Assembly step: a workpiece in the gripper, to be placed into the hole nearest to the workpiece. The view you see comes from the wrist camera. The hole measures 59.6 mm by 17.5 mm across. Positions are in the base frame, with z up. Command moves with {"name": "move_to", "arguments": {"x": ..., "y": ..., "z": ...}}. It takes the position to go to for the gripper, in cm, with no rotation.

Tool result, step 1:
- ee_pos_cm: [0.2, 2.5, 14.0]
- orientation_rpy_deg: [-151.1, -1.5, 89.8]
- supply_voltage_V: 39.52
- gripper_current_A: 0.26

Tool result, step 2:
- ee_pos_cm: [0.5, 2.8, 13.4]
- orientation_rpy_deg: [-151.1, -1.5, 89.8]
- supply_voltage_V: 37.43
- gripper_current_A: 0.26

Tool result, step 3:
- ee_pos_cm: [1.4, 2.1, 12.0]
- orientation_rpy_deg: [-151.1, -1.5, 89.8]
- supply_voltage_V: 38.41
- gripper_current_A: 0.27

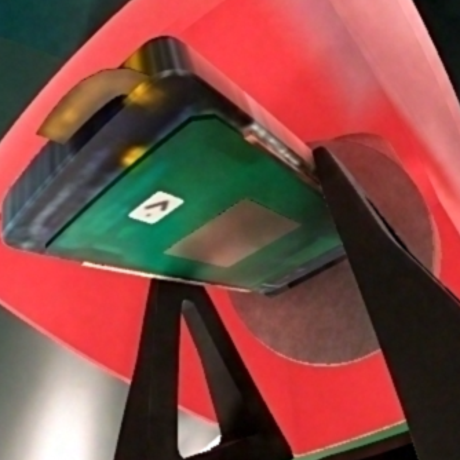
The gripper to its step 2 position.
{"name": "move_to", "arguments": {"x": 0.5, "y": 2.8, "z": 13.4}}

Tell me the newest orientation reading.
[-151.1, -1.5, 89.8]
